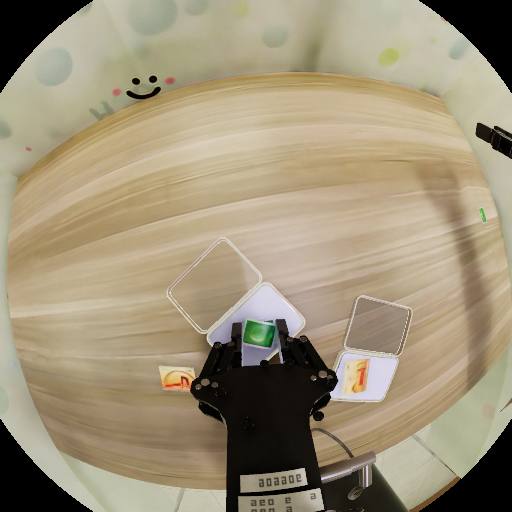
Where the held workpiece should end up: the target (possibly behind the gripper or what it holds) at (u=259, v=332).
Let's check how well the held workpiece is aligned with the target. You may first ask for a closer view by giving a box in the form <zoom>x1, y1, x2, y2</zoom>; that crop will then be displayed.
<zoom>210, 280, 310, 380</zoom>
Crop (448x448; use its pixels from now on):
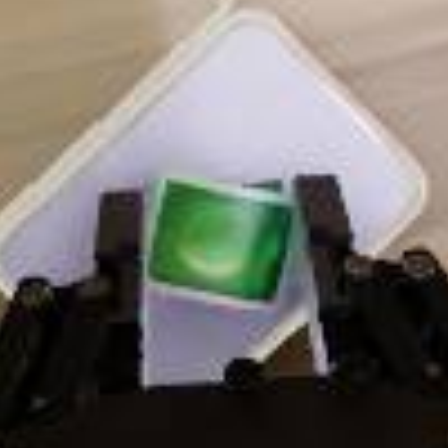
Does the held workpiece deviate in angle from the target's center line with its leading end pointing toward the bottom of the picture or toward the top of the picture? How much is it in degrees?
Can't tell exactly from this view: probably between 13 degrees up and 19 degrees down. I'd look again from closer, or from another side.
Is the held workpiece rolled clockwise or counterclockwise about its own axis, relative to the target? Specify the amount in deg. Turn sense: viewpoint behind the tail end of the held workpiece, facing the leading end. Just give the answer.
19 degrees clockwise
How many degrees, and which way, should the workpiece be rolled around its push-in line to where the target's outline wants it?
19° counterclockwise.
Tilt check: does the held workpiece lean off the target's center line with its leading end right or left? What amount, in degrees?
Hard to tell from this view: somewhere between 27 degrees left and 5 degrees right. I'd look again from closer, or from another side.
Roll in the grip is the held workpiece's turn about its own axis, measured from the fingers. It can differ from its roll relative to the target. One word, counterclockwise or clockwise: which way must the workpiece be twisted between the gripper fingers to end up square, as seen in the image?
counterclockwise
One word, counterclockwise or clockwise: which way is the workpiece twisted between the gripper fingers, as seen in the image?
clockwise
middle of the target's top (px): [222, 236]
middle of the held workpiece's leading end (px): [220, 242]
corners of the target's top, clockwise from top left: [141, 184], [289, 168], [301, 285], [156, 301]
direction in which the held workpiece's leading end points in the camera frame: [-0.01, 0.16, 0.99]
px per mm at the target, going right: 4.9
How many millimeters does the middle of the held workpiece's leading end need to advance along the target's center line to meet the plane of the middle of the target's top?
Unclear when looking along the axis: probably 0 to 11 mm. A look from the side would settle it.
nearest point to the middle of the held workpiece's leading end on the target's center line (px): [222, 241]
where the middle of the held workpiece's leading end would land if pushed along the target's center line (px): [220, 237]
